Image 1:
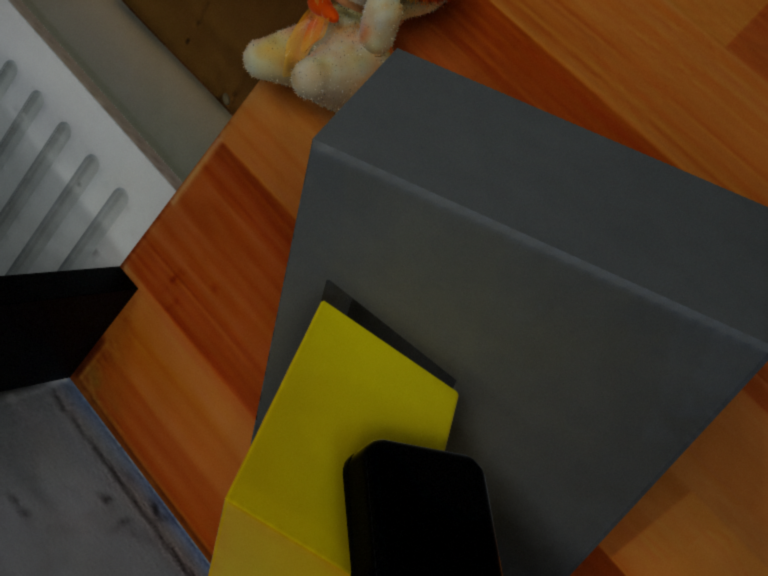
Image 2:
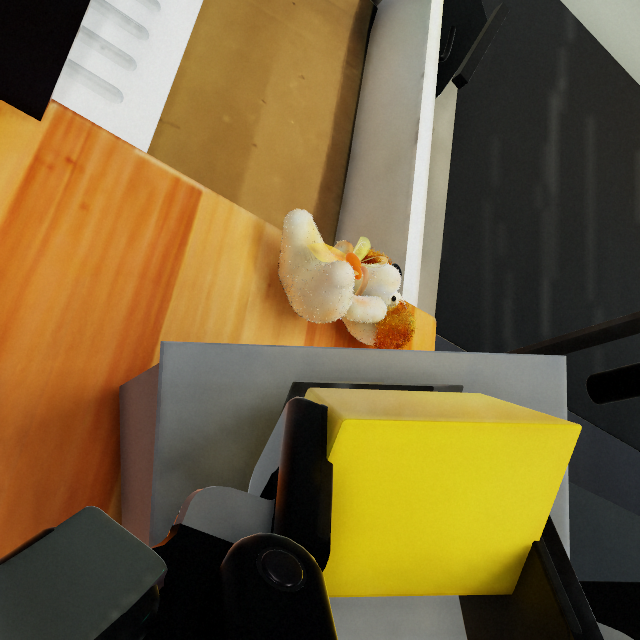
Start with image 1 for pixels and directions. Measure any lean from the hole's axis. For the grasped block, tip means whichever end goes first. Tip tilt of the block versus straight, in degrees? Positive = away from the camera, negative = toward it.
+3°
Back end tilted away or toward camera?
toward
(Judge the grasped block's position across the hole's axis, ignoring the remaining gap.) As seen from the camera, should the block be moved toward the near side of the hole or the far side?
far
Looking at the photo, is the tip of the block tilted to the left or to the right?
To the left.
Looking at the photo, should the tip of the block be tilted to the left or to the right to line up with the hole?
To the right.
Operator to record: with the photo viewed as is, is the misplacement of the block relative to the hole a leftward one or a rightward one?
Rightward
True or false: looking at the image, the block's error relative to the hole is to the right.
True
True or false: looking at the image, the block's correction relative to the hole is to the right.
False
